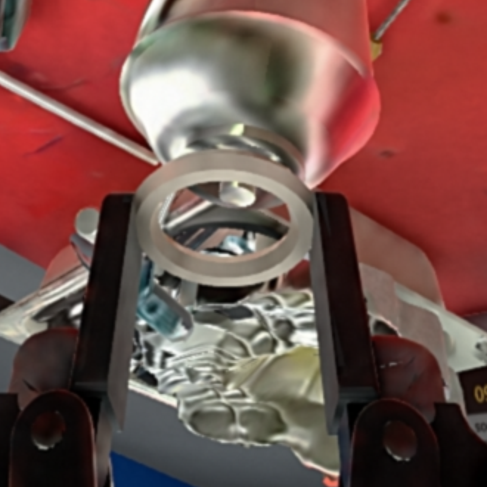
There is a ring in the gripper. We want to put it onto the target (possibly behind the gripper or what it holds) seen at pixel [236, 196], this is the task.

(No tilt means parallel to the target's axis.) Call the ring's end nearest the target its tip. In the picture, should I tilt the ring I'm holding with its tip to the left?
No
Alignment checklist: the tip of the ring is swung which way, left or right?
left
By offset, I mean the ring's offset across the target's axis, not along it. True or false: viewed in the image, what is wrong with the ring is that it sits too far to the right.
False
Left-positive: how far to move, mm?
-2.4 mm
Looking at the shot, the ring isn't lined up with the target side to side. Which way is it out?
Left
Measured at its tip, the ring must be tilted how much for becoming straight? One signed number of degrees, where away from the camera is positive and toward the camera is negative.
-9°
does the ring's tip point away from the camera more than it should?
yes
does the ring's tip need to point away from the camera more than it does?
no
